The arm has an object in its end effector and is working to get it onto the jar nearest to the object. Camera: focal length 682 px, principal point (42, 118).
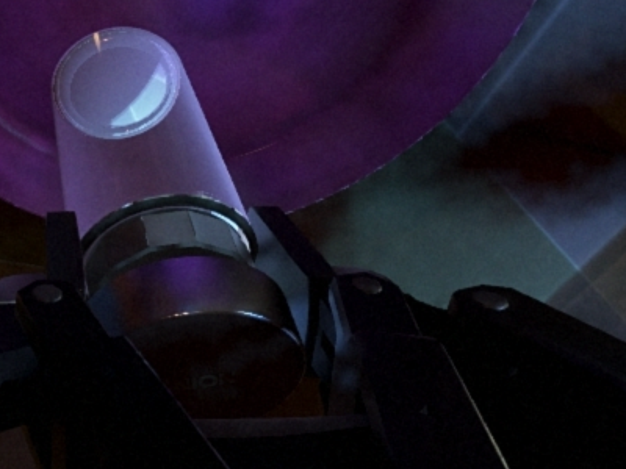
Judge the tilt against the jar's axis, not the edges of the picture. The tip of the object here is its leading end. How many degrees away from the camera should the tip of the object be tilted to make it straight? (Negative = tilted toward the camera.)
2°

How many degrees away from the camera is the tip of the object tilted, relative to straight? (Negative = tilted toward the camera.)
-2°

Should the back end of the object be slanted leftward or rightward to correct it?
It should be slanted rightward.

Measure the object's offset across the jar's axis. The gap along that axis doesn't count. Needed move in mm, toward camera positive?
-2.3 mm
